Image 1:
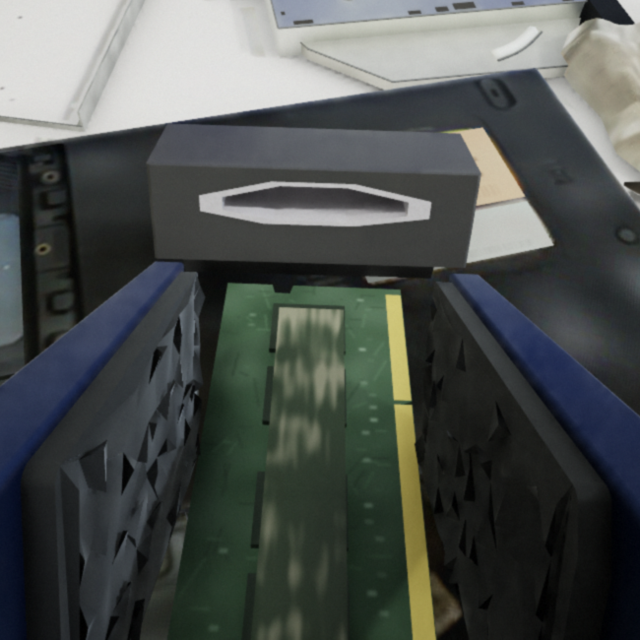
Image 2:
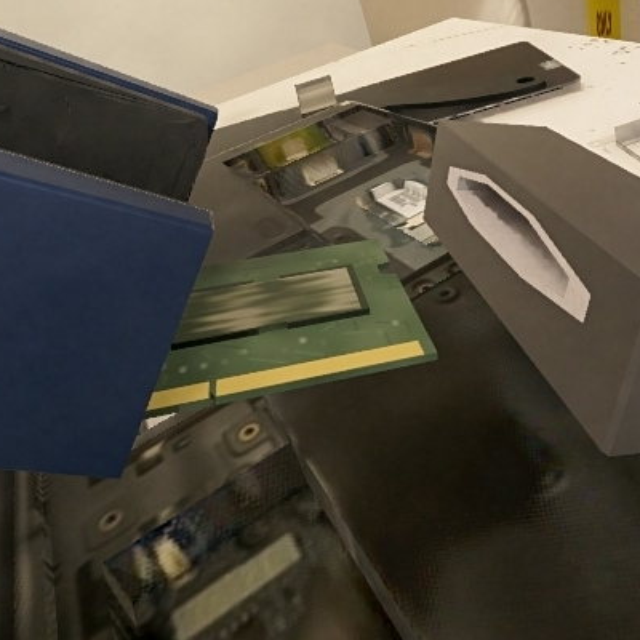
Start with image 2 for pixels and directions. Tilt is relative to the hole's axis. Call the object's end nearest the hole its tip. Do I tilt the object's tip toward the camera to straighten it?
No.
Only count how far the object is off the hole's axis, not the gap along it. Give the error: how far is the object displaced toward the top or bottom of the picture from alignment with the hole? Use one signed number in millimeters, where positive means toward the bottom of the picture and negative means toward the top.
+9 mm
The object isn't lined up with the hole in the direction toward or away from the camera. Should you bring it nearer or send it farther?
Nearer
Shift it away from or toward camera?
Toward
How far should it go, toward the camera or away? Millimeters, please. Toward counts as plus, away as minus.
+4 mm
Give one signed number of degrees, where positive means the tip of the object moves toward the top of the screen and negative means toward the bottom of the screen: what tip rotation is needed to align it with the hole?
-9
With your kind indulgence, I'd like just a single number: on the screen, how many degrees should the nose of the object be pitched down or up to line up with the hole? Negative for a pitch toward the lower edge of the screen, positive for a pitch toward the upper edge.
-9°
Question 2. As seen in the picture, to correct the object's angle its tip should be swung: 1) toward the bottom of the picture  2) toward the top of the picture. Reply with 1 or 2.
1
